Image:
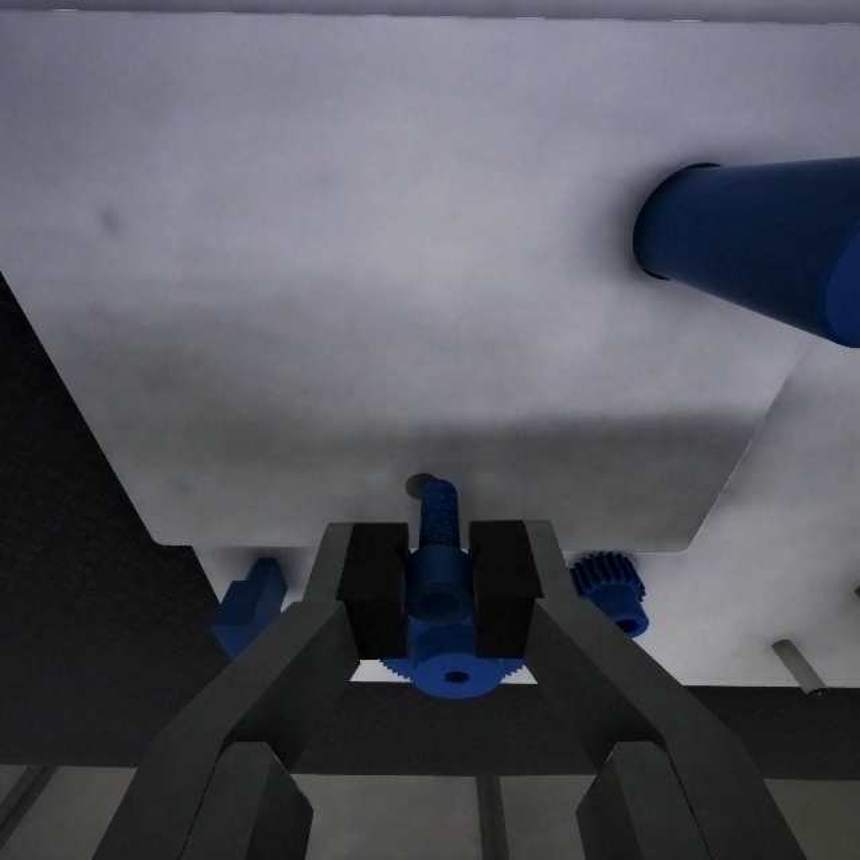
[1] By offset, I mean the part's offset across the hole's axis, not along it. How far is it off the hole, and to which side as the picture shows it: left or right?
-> 3.9 mm to the right
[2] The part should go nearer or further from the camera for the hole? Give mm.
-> Further, 4.0 mm.
